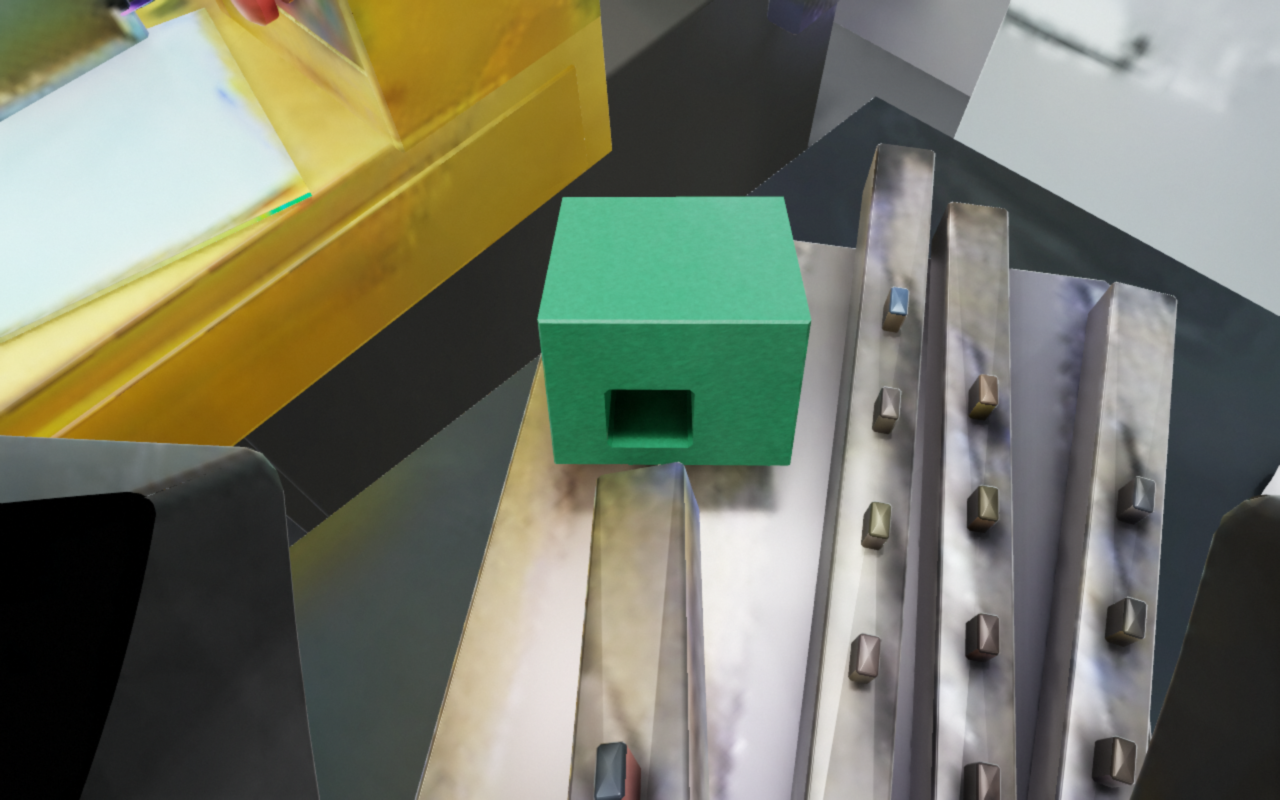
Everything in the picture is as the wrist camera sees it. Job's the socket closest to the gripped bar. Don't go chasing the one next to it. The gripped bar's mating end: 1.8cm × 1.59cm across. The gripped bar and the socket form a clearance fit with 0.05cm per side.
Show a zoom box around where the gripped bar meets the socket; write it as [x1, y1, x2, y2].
[330, 230, 900, 800]
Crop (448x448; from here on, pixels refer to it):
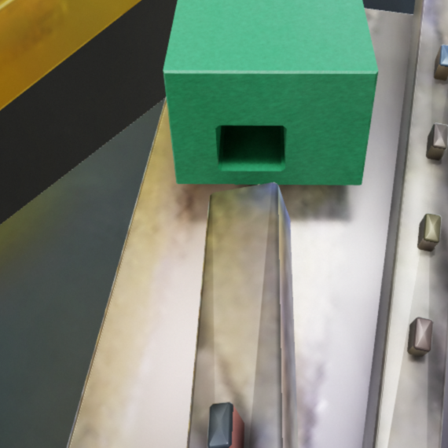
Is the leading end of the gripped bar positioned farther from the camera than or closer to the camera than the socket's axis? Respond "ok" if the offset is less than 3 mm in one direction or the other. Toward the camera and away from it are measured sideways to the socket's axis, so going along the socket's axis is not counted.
Farther
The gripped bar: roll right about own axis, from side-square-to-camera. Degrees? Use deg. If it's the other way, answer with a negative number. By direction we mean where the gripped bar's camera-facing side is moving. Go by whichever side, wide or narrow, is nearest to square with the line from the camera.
-16
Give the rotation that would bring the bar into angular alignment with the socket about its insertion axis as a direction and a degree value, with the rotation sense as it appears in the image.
clockwise 15 deg
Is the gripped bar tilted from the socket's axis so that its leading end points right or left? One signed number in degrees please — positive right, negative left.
0
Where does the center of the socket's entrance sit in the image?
[251, 148]
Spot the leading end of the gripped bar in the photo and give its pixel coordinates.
[250, 205]
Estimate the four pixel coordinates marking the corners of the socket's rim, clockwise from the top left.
[215, 125], [286, 125], [285, 171], [217, 170]
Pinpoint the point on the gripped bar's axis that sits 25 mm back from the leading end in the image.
[248, 286]
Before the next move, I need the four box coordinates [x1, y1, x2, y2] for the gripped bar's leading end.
[208, 178, 291, 229]
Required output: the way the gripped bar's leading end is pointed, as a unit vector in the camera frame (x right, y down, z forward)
[0.03, -0.67, 0.75]
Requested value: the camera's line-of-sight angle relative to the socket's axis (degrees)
42
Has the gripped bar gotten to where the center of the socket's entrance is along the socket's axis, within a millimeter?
No
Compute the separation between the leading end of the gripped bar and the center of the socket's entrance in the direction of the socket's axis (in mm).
17.0
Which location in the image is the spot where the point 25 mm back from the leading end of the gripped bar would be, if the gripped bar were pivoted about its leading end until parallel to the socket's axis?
[248, 285]
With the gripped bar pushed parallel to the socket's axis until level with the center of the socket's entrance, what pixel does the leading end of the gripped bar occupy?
[251, 160]
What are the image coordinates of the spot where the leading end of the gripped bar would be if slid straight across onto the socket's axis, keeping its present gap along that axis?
[250, 193]
